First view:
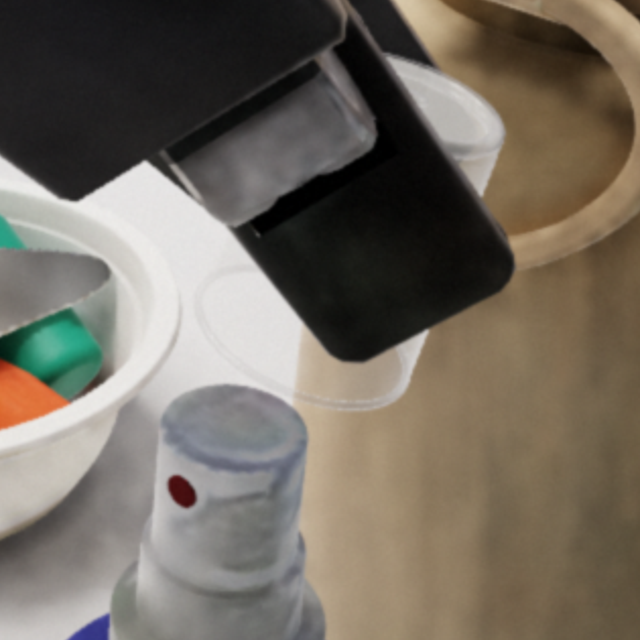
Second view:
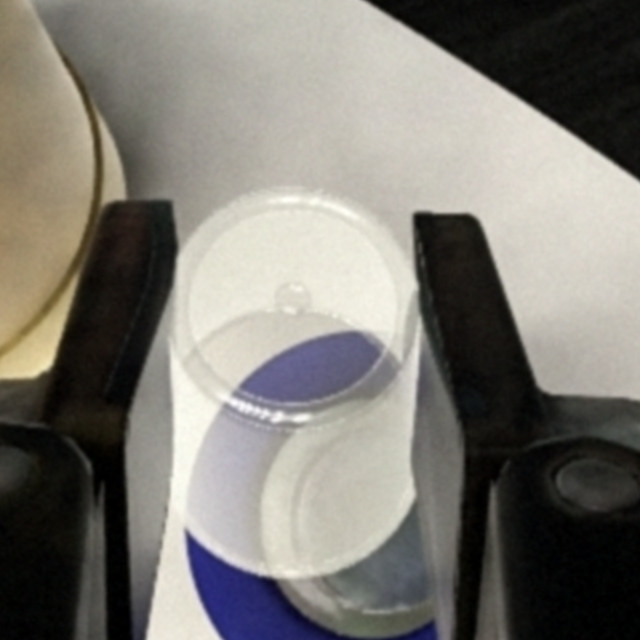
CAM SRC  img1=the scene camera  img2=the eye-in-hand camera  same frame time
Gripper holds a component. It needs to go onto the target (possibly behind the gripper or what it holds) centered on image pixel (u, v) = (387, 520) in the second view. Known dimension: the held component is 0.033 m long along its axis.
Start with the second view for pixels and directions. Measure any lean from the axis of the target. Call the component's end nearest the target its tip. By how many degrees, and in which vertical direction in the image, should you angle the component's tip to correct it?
16° up

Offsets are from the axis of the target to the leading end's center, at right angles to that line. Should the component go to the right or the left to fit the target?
It should go to the right.

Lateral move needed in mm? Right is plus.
9.9 mm

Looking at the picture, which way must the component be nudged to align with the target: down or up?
Down
